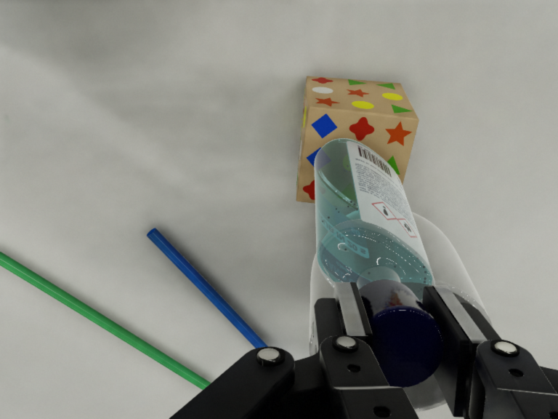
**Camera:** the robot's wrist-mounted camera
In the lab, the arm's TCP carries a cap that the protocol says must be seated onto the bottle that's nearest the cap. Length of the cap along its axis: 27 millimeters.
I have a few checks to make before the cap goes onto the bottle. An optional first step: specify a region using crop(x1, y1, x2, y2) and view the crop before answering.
crop(260, 189, 490, 419)
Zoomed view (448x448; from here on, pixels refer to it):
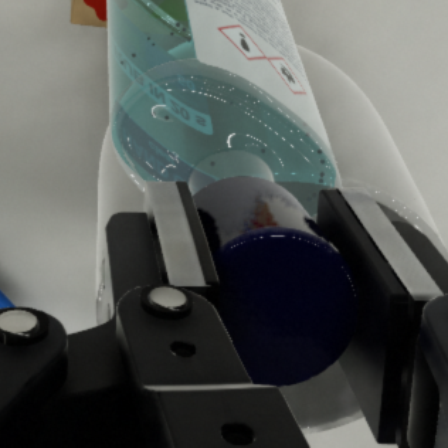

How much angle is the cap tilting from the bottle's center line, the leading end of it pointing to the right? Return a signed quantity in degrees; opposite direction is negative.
-7

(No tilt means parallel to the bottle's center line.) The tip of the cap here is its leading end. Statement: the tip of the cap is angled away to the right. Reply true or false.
false

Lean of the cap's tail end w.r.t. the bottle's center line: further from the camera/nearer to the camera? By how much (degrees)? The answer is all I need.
Nearer, 19 degrees

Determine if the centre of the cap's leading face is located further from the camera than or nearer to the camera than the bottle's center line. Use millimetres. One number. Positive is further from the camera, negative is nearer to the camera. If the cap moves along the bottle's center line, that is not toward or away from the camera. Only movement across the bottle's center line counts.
-0.2

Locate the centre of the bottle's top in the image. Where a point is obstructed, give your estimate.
[231, 184]

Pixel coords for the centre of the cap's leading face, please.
[240, 243]

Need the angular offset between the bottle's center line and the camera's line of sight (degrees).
39 degrees

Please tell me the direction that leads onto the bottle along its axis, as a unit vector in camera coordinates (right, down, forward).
[0.05, -0.50, 0.87]

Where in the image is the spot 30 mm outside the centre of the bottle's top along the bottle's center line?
[255, 303]

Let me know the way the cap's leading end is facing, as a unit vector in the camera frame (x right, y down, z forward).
[0.01, -0.17, 0.99]

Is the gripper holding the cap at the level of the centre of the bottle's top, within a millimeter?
No

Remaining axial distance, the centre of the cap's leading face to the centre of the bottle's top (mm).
16.1 mm

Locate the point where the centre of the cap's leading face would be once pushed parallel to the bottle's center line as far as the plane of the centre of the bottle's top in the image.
[229, 184]

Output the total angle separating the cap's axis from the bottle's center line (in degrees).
20 degrees
